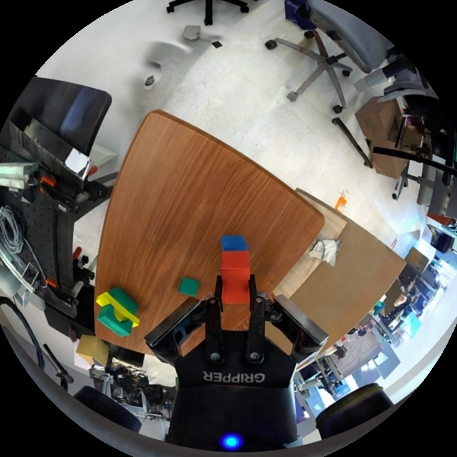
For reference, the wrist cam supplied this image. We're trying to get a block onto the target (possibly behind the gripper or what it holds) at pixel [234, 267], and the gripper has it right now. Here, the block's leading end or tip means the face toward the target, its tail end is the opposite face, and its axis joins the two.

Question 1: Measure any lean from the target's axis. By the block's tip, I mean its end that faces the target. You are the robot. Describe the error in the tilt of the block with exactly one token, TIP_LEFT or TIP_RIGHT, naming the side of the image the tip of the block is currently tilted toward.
TIP_RIGHT
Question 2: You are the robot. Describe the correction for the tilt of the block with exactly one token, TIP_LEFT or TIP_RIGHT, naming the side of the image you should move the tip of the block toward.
TIP_LEFT
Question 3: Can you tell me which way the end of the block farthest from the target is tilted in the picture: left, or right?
Left
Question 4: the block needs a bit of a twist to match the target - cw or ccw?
cw
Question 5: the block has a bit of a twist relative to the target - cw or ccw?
ccw
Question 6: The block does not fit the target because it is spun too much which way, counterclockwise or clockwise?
counterclockwise
